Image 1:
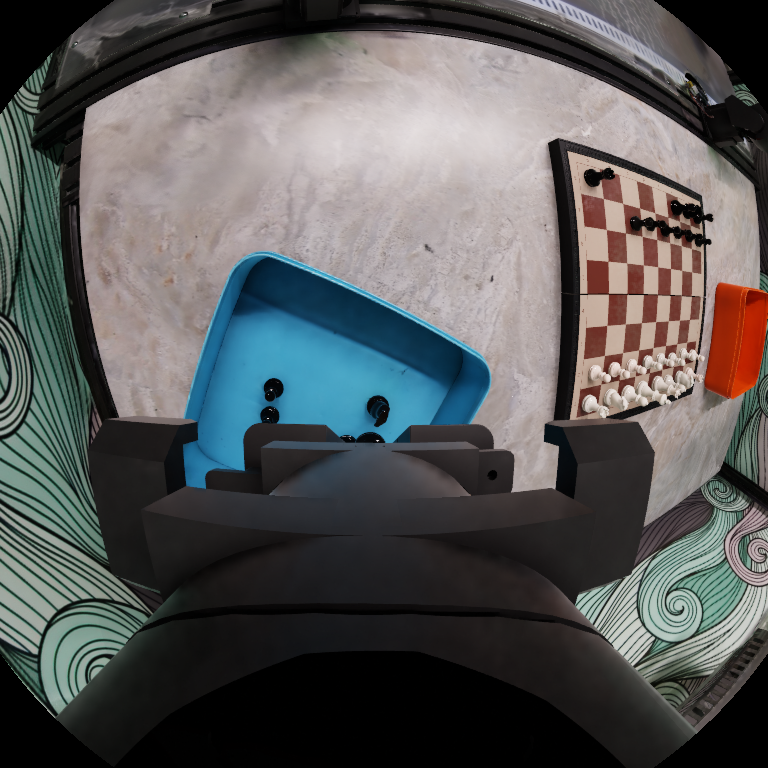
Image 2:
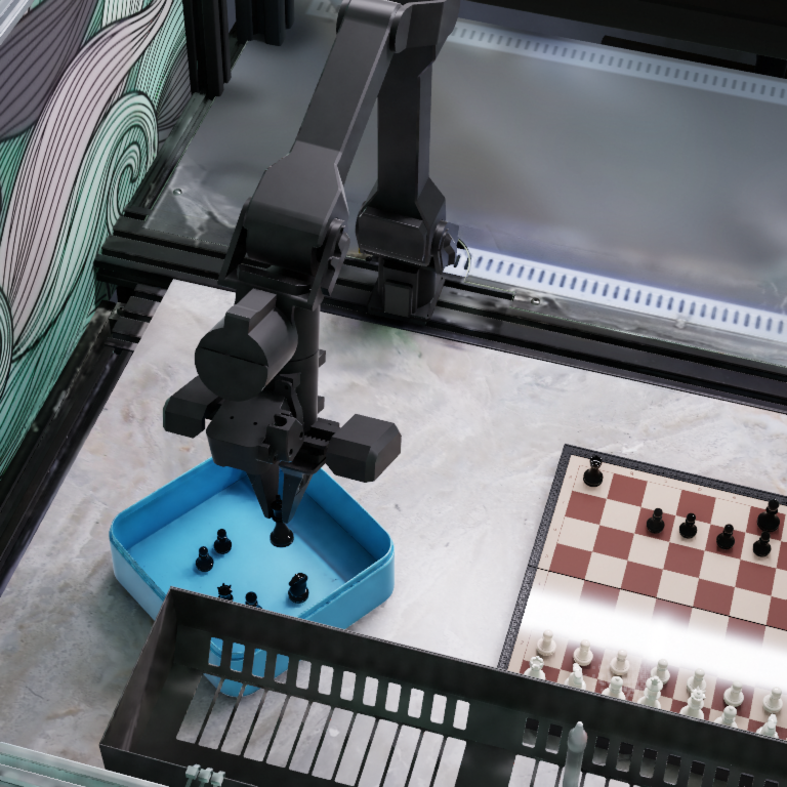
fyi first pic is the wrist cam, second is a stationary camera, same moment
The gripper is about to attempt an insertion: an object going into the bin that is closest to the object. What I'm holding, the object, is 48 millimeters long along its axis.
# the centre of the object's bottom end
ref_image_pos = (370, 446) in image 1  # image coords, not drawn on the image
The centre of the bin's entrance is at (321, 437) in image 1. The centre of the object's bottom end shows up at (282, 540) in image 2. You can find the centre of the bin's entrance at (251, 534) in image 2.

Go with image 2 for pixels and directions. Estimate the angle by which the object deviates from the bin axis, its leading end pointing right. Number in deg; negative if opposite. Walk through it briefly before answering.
Leading end at (282, 540)
30 mm back along its center line: (279, 512)
If it were straight, that would be at (281, 517)
The difference has a component of 1.3 px left
At about 1.23 px/mm, that's 1.3 / 1.23 = 1.1 mm
Its rear end leans asin(1.1 / 30) = 2° that way, so its leading end points right
Answer: 2
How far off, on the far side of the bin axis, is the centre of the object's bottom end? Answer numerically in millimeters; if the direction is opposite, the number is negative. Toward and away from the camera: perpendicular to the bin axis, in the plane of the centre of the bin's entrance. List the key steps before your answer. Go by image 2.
Image 2: leading end at (282, 540), bin at (251, 534)
Image 1: leading end at (370, 446), bin at (321, 437)
Let g be the gap along the axis, d the offset away from image 2's camera, and s the offset to the right in image 2
s ≈ 25.3 mm
In image 2 it looks -6.3 mm out along the axis: 0.61 g + 0.79 d - 0.01 s = -6.3
In image 1 it looks 4.9 mm out along the axis: 0.47 g - 0.74 d - 0.49 s = 4.9
Solving: g = 11.2 mm, d = -16.3 mm
Answer: -16.3
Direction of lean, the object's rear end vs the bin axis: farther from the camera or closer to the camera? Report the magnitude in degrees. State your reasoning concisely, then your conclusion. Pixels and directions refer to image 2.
If it were straight, the object would be seen about 37° from end-on
It's seen about 49° from end-on
Its rear end leans 49 - 37 = 12° farther from the camera, so its leading end points closer to the camera
Answer: Farther, 12°
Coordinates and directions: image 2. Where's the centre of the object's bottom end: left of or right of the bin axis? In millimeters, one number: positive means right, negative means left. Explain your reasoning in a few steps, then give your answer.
Leading end at (282, 540), bin at (251, 534)
Gap along the axis ≈ 11.3 mm
Pushed straight in, it lands at (282, 548)
Its miss has a component of 30.5 px right
Scale that way ≈ 1.2 px/mm
Offset = 30.5 / 1.2 = 25.4 mm
Answer: 25.4
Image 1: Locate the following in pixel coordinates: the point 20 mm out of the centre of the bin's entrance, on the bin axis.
(320, 453)
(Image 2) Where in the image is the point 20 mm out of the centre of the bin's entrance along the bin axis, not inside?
(250, 519)
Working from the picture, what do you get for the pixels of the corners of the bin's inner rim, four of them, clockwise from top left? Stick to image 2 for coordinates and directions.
(101, 524), (270, 421), (401, 544), (229, 662)
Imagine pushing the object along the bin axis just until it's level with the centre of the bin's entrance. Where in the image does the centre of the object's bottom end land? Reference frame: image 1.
(368, 438)
